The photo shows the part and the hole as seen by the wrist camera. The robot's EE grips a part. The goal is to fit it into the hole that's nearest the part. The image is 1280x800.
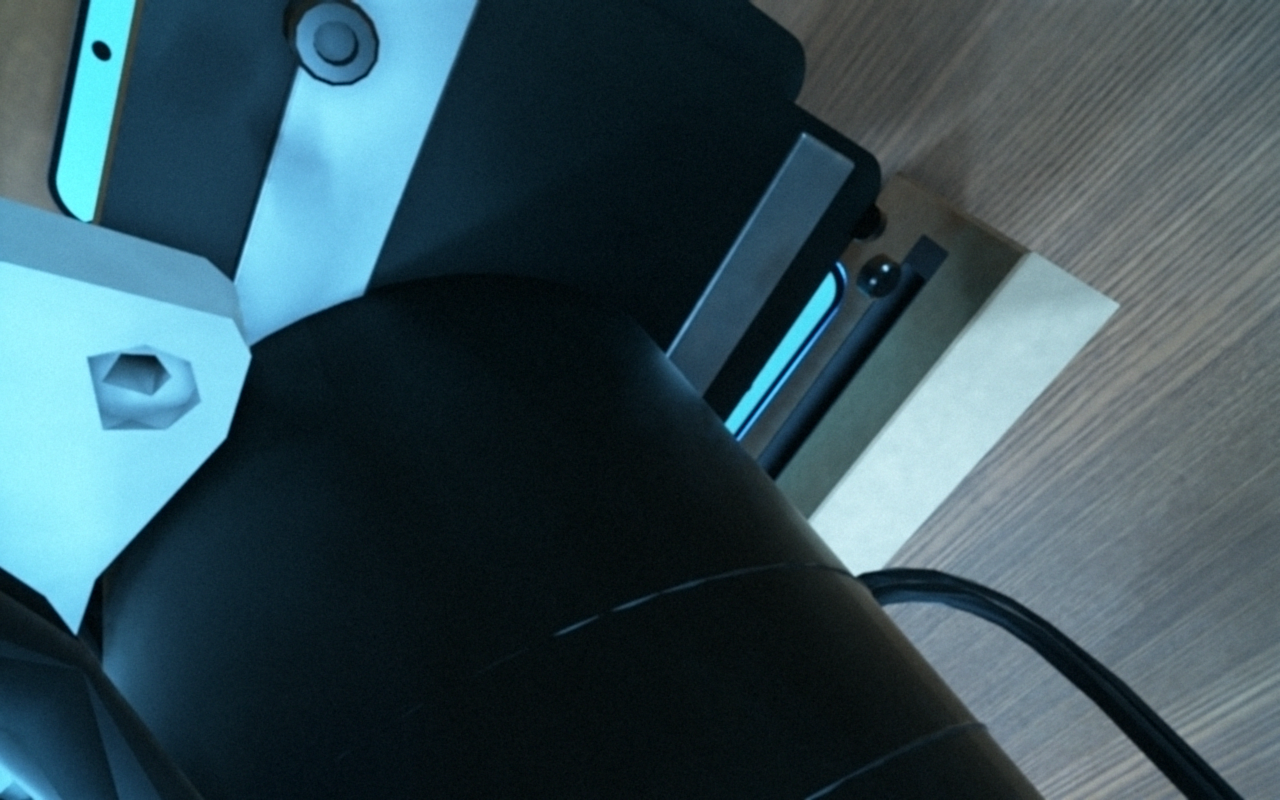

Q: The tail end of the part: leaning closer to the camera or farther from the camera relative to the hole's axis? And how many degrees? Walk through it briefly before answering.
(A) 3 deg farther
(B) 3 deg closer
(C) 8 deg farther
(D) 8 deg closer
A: If it were straight, the part would be seen about 65° from end-on
It's seen about 68° from end-on
Its tail end leans 68 - 65 = 3° farther from the camera, so its leading end points closer to the camera
So: A
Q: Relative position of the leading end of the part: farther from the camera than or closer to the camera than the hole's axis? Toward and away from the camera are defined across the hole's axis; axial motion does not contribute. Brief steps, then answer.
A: Leading end at (761, 402), hole at (802, 420)
Gap along the axis ≈ 3.8 mm
Pushed straight in, it lands at (775, 408)
Its miss has a component of 30.0 px farther from the camera
Scale that way ≈ 2.13 px/mm
Offset = 30.0 / 2.13 = 14.1 mm
So: farther
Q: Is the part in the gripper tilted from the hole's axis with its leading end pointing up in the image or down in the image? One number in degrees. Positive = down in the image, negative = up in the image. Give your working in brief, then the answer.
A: Leading end at (761, 402)
50 mm back along its center line: (565, 294)
If it were straight, that would be at (560, 307)
The difference has a component of 14.5 px up in the image
At about 4.81 px/mm, that's 14.5 / 4.81 = 3.0 mm
Its tail end leans asin(3.0 / 50) = 3° that way, so its leading end points down in the image
So: 3
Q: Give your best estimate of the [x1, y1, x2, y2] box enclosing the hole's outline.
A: [708, 261, 926, 558]
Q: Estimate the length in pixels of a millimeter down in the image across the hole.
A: 4.8
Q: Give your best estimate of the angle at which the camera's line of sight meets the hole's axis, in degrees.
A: 62 deg
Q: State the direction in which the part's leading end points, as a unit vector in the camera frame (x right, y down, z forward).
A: [0.86, 0.45, 0.22]
